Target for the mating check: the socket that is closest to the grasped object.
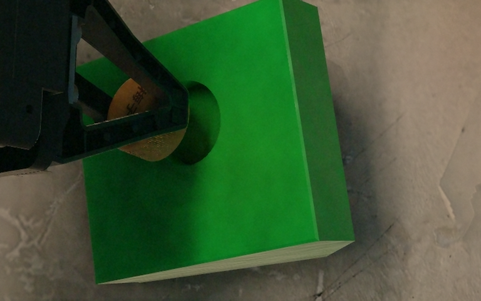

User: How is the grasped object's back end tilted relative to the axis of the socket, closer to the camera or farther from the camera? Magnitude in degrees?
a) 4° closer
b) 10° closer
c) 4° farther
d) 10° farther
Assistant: d

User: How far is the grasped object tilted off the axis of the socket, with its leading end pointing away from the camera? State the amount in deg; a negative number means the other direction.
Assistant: -10

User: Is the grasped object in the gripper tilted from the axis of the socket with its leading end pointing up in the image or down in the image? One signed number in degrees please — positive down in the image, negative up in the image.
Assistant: 10

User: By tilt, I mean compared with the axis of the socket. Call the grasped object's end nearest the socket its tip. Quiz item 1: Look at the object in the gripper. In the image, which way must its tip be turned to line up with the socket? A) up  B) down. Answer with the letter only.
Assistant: A

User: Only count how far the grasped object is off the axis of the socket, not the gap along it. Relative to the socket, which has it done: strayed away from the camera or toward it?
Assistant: away

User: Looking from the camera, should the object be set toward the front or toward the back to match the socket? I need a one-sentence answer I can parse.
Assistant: It should be set toward the front.

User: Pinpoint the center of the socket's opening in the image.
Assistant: (185, 123)

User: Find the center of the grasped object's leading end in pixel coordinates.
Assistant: (161, 123)

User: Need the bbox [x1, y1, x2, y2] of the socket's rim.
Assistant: [152, 80, 220, 165]

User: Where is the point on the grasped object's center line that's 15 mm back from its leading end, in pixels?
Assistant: (131, 111)

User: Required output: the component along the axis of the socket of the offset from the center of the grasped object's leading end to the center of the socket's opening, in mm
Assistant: 5.2 mm

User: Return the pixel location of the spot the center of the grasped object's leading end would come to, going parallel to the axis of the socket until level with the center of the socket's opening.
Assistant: (169, 124)

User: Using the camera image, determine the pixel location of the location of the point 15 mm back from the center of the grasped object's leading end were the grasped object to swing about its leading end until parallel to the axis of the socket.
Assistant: (135, 119)
